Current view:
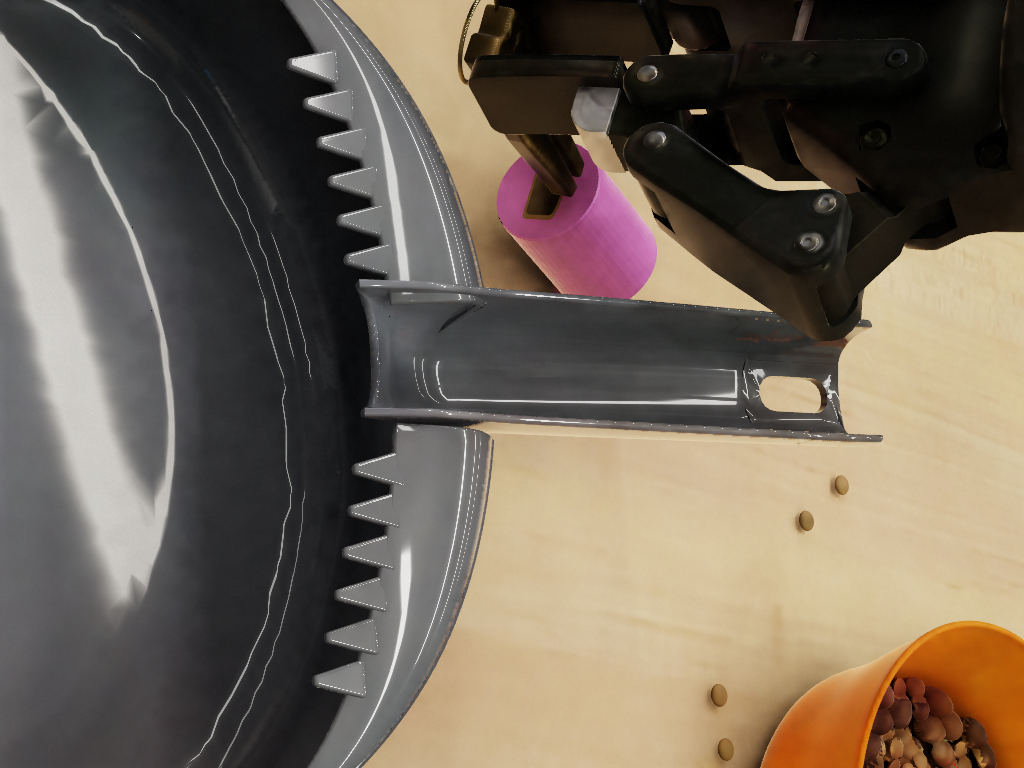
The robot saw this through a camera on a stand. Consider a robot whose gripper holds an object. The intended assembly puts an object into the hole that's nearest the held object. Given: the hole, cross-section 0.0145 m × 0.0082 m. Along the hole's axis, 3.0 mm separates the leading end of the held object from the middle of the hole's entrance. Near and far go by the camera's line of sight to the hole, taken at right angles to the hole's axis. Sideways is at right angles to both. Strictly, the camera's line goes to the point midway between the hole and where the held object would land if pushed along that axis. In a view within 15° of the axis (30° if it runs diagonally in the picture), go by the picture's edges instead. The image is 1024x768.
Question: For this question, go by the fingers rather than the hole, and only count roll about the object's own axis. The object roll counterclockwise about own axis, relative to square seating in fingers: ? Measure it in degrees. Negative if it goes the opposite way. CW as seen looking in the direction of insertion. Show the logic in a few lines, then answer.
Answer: Across its leading end, its midline runs from (561, 197) to (576, 165)
Square in the fingers, that would run from (564, 197) to (573, 165)
So it's rolled about 9° clockwise
So: -9
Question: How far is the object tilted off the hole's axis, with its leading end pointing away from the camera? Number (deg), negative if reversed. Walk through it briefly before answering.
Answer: Leading end at (568, 181)
50 mm back along its center line: (506, 71)
If it were straight, that would be at (482, 73)
The difference has a component of 12.3 px closer to the camera
At about 3.18 px/mm, that's 12.3 / 3.18 = 3.9 mm
Its back end leans asin(3.9 / 50) = 4° that way, so its leading end points farther from the camera
So: +4
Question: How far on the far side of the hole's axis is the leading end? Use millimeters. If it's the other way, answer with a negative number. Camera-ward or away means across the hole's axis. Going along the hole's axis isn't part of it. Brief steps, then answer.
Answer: Leading end at (568, 181), hole at (547, 189)
Gap along the axis ≈ 3.0 mm
Pushed straight in, it lands at (573, 187)
Its miss has a component of 15.5 px closer to the camera
Scale that way ≈ 3.08 px/mm
Offset = 15.5 / 3.08 = 5.0 mm
So: -5.0
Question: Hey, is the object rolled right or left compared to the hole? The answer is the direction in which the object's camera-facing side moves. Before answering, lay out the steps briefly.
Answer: Across its leading end, its midline runs from (561, 197) to (576, 165)
Matched to the hole, that would run from (563, 197) to (574, 165)
So it's rolled about 7° left
So: Left
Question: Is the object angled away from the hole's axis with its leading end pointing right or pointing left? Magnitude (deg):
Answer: 5° left
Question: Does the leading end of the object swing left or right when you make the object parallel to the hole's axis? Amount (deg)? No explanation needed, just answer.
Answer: 5° right
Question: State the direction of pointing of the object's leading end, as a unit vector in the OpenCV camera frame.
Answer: [0.31, 0.45, 0.84]
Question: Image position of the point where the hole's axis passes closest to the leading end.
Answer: (542, 183)
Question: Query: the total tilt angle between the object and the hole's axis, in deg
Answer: 7
